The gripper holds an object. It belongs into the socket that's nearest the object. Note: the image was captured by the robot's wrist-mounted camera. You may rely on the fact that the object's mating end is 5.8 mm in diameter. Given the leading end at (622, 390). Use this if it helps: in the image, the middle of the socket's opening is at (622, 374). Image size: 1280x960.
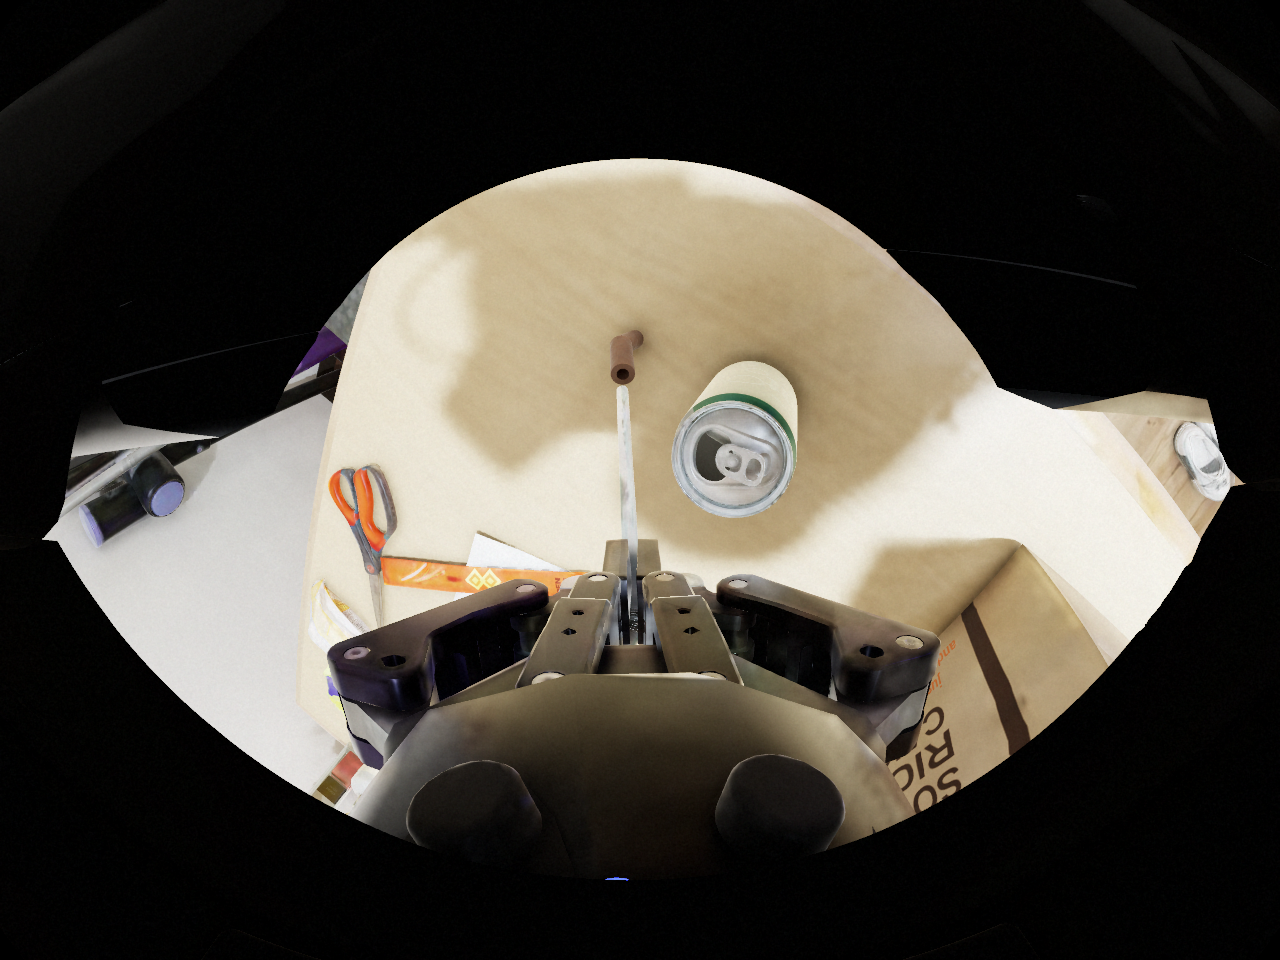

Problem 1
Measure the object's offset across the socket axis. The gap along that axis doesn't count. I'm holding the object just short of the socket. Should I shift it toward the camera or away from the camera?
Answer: I should shift it toward the camera.
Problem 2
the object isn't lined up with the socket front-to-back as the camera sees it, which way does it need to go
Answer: forward, toward the camera
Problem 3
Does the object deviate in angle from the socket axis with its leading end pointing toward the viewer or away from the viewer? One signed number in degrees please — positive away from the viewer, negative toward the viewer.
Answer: 0
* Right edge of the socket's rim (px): (629, 373)
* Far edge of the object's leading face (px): (622, 395)
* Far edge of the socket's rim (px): (623, 379)
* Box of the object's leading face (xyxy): [616, 385, 628, 395]
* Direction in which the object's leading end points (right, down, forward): [-0.05, -0.64, 0.77]
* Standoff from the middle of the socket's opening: 13.6 mm
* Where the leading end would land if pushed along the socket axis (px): (621, 377)
